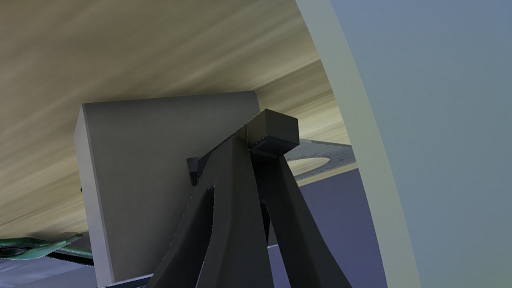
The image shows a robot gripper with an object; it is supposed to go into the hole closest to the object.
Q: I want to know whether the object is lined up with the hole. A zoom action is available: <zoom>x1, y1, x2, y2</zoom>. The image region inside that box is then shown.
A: <zoom>160, 120, 280, 240</zoom>
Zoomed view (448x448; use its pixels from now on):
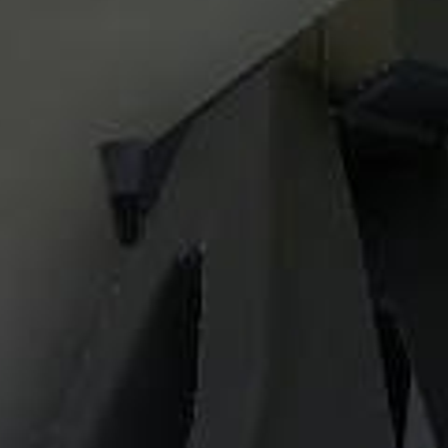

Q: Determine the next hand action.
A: Swing the object's rear end 11° to the left and 8° toward the bottom of the picture, pivoting on its leading end. Roll it 17° anticlockwise, as seen from its rear end. Move the object 0.5 mm to the left and 3.0 mm toward the top of the picture. Then guide it straight in.

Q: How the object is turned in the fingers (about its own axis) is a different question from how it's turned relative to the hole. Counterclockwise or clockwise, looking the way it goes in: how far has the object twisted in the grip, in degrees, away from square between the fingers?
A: counterclockwise, 6 degrees

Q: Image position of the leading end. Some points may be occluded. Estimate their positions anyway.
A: (194, 207)

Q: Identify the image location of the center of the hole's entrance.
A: (174, 185)

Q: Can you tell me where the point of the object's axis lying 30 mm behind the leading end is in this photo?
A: (392, 70)

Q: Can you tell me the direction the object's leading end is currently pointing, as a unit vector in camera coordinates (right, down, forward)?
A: [-0.56, 0.39, 0.73]

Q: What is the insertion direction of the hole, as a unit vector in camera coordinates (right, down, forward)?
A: [-0.40, 0.30, 0.87]

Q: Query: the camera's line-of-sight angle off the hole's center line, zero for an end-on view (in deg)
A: 23°

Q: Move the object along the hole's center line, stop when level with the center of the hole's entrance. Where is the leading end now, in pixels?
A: (178, 219)
